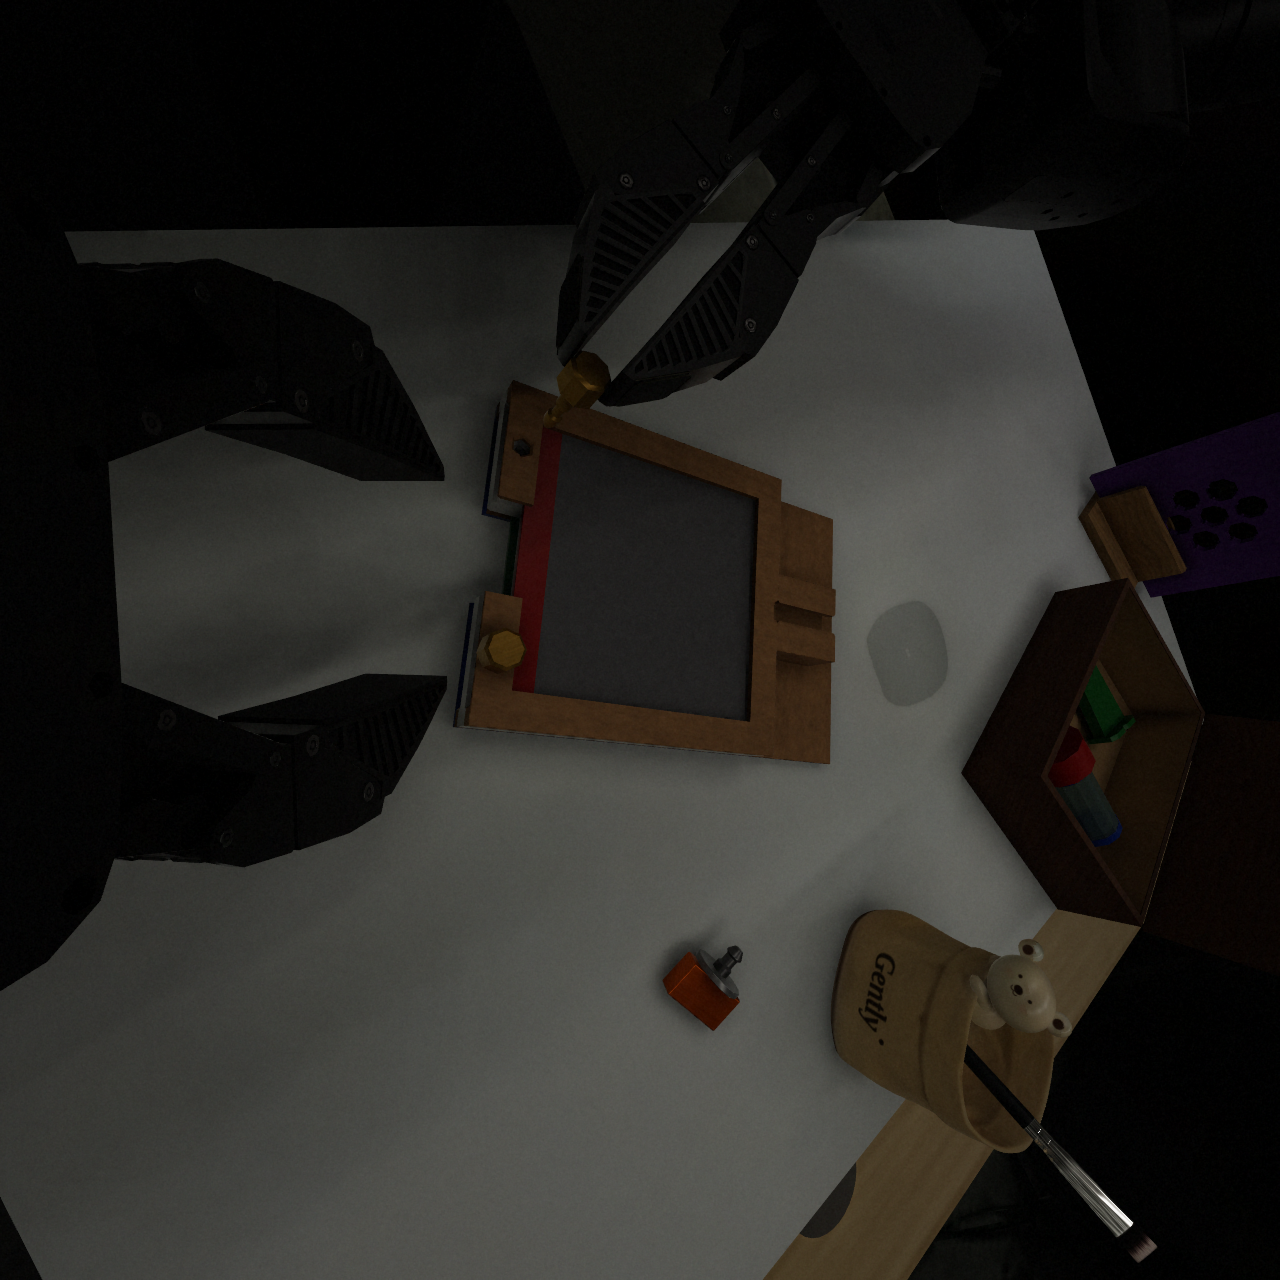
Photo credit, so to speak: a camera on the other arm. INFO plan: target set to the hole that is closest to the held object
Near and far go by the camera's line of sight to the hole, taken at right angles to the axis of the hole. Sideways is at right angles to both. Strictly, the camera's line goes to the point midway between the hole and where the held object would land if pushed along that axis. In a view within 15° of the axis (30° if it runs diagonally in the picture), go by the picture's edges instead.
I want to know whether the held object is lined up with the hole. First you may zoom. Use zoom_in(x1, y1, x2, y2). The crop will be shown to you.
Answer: zoom_in(490, 360, 620, 490)
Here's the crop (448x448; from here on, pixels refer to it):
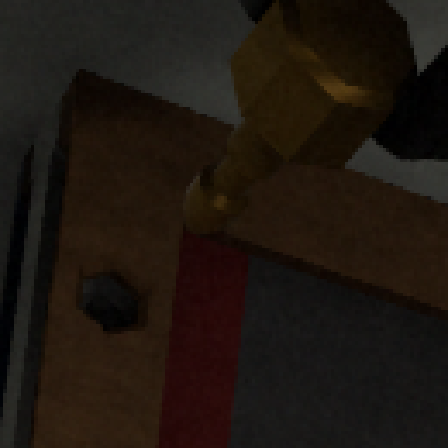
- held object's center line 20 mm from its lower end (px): (277, 125)
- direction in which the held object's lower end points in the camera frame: [-0.56, 0.25, 0.79]
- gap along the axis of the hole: 22.3 mm
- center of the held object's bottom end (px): (193, 225)

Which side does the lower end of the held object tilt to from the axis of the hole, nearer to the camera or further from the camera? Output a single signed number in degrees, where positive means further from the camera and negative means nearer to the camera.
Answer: -8
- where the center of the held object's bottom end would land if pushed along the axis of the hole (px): (127, 306)
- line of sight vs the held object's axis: 42°
